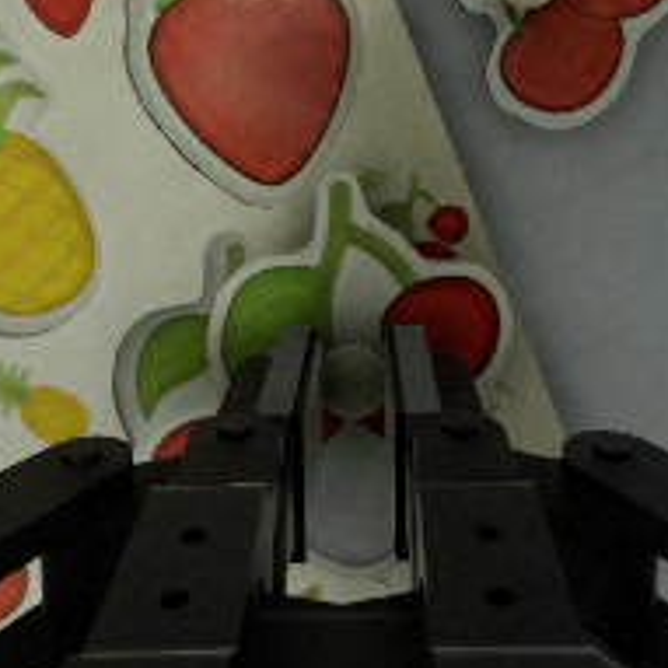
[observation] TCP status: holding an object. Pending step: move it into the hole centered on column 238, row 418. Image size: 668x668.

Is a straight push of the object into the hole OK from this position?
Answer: No. Shift the object 19 mm to the left and 22 mm further from the camera. Then slide it straight in.
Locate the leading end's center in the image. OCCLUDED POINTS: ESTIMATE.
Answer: [346, 375]
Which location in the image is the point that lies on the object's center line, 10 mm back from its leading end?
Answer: [344, 395]
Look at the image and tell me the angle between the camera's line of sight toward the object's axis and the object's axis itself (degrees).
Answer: 20
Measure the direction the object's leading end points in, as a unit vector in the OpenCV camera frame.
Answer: [0.01, -0.07, 1.00]
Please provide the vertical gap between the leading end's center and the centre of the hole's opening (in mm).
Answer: 19
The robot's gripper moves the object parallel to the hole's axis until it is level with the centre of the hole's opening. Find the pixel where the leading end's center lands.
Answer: [349, 343]
